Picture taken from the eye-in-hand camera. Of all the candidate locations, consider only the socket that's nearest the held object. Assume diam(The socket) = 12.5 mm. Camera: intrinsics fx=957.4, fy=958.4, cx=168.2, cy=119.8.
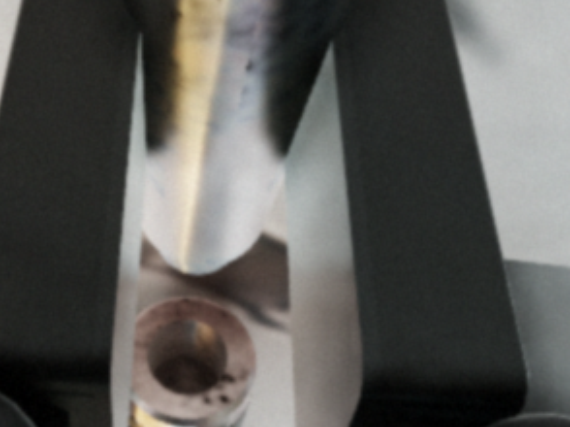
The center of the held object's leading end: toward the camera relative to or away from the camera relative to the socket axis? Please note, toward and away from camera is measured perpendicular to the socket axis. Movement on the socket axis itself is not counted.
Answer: Away
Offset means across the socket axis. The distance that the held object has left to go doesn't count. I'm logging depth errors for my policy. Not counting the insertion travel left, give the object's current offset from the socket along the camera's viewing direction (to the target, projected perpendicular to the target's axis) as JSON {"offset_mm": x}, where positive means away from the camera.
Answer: {"offset_mm": 1.5}
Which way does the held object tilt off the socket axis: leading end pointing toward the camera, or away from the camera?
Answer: Away
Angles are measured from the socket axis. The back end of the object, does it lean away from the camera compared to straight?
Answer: No
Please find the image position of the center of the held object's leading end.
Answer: (197, 232)
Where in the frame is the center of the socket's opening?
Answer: (187, 356)
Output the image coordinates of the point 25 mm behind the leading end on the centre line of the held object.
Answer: (206, 172)
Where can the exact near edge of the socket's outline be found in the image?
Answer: (184, 395)
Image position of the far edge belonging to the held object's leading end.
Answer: (201, 191)
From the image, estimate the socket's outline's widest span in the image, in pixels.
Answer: 81 px
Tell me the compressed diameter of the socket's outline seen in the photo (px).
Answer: 75 px
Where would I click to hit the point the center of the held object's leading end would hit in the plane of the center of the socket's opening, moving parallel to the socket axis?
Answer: (187, 347)
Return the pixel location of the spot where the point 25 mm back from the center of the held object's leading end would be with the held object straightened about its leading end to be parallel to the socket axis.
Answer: (208, 111)
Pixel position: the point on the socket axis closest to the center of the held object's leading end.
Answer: (197, 242)
